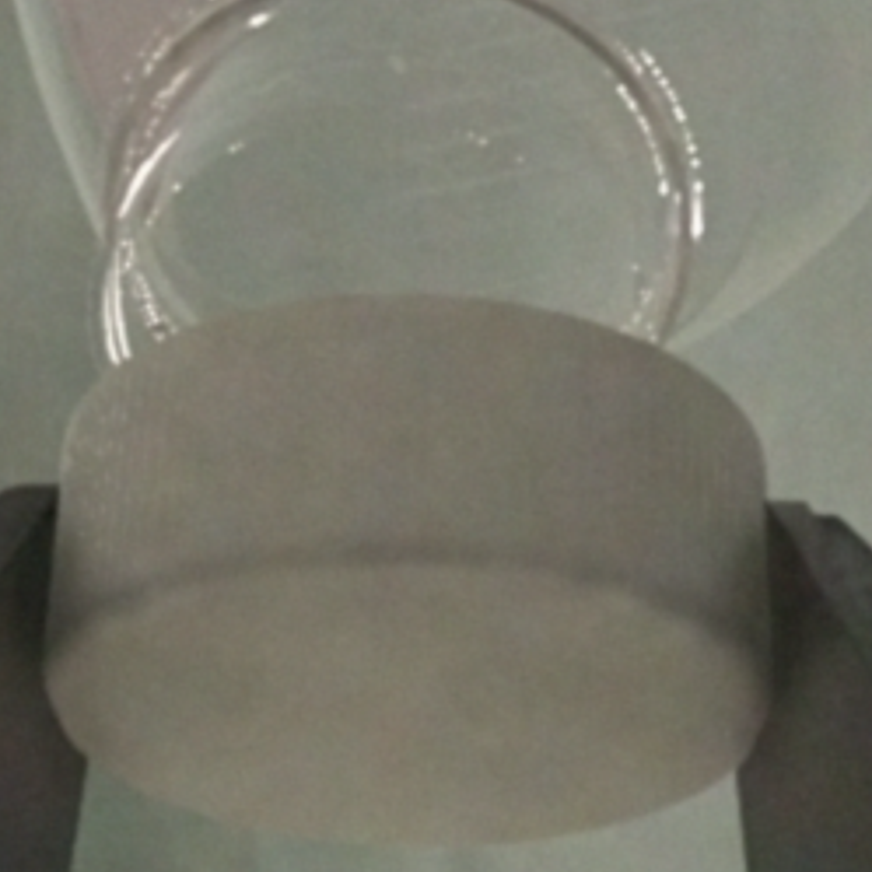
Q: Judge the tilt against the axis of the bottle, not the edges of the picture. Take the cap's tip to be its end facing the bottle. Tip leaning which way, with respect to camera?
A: Toward the camera.
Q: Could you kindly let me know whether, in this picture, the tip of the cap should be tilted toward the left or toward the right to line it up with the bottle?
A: The tip should be tilted toward the right.
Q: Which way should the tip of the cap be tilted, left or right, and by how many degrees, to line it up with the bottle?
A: Right, 6 degrees
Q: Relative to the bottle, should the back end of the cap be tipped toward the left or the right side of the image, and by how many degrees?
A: Toward the left side, 6 degrees
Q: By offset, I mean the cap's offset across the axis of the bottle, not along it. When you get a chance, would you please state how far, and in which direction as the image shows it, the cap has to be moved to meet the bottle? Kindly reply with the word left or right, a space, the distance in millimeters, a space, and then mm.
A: left 4 mm
